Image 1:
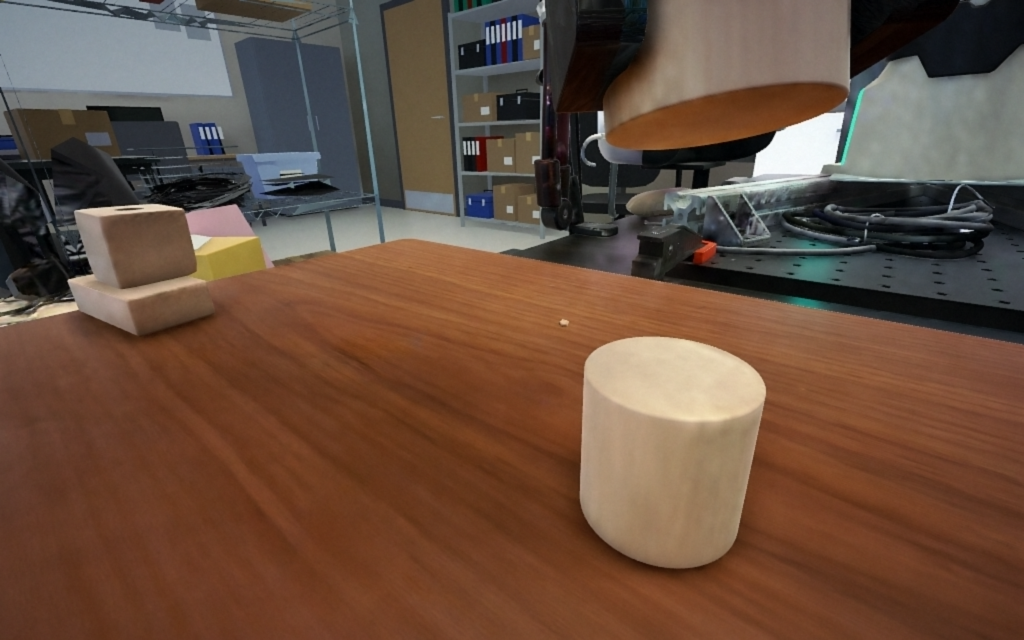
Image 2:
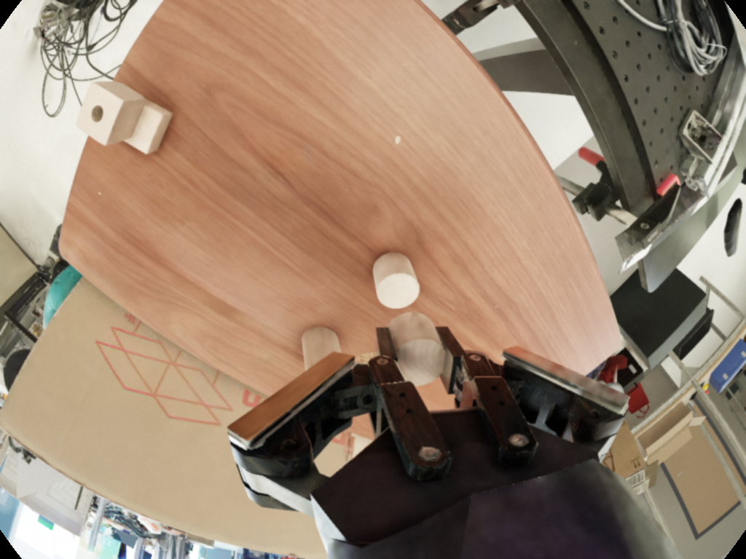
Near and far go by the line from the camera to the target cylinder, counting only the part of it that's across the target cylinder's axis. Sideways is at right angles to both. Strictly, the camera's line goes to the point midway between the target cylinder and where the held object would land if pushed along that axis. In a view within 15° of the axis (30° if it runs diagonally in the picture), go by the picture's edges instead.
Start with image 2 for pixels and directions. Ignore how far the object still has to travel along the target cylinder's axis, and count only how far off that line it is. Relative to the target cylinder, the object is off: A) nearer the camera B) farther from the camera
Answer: B
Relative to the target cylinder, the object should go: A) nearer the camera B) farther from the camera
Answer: A
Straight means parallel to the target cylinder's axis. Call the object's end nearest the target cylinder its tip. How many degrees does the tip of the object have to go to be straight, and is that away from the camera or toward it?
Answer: 14.0°, toward the camera
